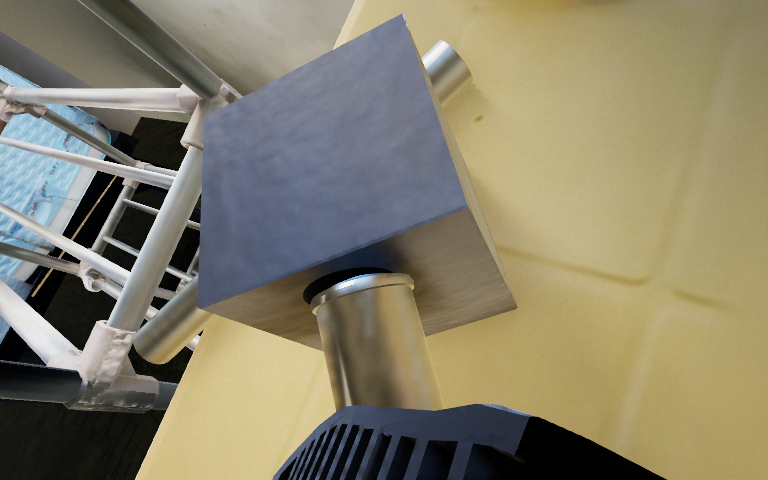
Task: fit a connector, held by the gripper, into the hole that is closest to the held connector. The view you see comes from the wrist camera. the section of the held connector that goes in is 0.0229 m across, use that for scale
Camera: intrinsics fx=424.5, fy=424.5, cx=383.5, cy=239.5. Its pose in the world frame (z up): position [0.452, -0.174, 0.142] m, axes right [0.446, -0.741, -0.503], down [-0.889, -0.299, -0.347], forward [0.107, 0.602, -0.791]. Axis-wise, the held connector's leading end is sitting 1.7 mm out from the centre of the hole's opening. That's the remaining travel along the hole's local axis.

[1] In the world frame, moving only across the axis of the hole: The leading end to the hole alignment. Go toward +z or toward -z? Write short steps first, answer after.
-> Move to the right ≈ -1.8 mm, along [0.59, -0.63, -0.50]
Move away from the viewer ≈ 9.5 mm, along [-0.34, 0.37, -0.86]
z: -1.8 × -0.5 + 9.5 × -0.86 = -7.3 mm
Answer: -z
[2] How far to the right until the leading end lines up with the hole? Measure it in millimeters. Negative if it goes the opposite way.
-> -1.8
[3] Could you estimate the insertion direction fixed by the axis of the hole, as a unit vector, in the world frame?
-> [0.73, 0.68, 0.00]
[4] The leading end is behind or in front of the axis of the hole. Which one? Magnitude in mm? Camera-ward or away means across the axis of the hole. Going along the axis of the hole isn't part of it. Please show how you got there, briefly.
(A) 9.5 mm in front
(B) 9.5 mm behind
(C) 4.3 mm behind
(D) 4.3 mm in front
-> Leading end at [358, 279], hole at [352, 290]
Gap along the axis ≈ 1.7 mm
Pushed straight in, it lands at [357, 272]
Its miss has a component of 17.1 px toward the viewer
Scale that way ≈ 1.8 px/mm
Offset = 17.1 / 1.8 = 9.5 mm
Answer: A
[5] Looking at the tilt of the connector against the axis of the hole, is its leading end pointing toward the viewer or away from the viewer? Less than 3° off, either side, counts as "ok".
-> toward
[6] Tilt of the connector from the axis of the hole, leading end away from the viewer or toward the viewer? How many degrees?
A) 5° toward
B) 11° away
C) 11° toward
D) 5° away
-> C
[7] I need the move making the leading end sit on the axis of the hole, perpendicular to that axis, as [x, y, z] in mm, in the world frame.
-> [-4.3, 4.6, -7.3]
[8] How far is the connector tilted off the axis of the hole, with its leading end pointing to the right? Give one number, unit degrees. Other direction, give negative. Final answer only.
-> -4
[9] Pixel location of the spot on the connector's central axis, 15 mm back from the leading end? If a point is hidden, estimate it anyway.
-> [375, 346]
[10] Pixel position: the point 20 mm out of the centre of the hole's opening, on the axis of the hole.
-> [365, 373]
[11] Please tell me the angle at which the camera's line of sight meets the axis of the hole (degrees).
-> 67
